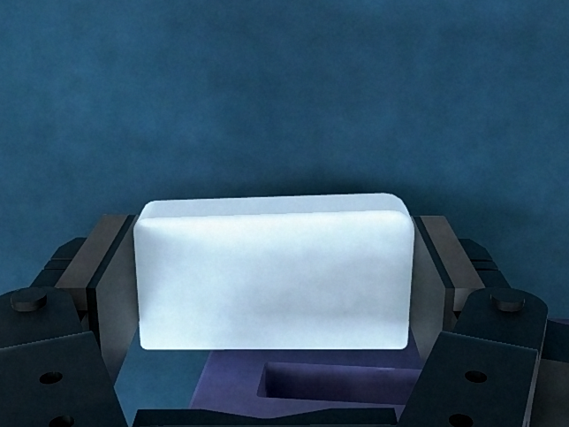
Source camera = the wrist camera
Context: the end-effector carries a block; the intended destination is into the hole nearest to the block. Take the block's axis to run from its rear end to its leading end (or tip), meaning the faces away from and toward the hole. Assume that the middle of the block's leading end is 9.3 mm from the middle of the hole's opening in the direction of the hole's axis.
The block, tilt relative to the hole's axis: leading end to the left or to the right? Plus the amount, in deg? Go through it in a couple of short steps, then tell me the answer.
Leading end at (275, 336)
30 mm back along its center line: (275, 206)
If it were straight, that would be at (271, 209)
The difference has a component of 3.4 px to the right
At about 4.92 px/mm, that's 3.4 / 4.92 = 0.7 mm
Its rear end leans asin(0.7 / 30) = 1° that way, so its leading end points to the left
Final answer: 1° left
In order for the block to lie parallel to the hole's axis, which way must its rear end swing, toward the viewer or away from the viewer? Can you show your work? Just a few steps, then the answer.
Leading end at (275, 336)
30 mm back along its center line: (275, 206)
If it were straight, that would be at (271, 209)
The difference has a component of 2.9 px away from the viewer
At about 1.97 px/mm, that's 2.9 / 1.97 = 1.5 mm
Its rear end leans asin(1.5 / 30) = 3° that way, so its leading end points toward the viewer
Final answer: Toward
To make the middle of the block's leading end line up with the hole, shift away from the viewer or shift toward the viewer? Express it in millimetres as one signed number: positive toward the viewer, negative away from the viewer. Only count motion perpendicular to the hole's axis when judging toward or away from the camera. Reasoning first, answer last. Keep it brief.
Leading end at (275, 336), hole at (391, 385)
Gap along the axis ≈ 9.3 mm
Pushed straight in, it lands at (276, 372)
Its miss has a component of 12.3 px away from the viewer
Scale that way ≈ 2.77 px/mm
Offset = 12.3 / 2.77 = 4.4 mm
Final answer: 4.4
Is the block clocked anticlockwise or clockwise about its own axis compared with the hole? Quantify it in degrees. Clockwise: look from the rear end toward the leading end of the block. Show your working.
Across its leading end, its midline runs from (145, 336) to (403, 336)
Matched to the hole, that would run from (149, 328) to (405, 344)
So it's rolled about 7° anticlockwise
Final answer: 7° anticlockwise
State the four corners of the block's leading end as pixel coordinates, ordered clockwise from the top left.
(150, 322), (399, 322), (407, 350), (140, 351)
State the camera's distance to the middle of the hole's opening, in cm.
16.7 cm
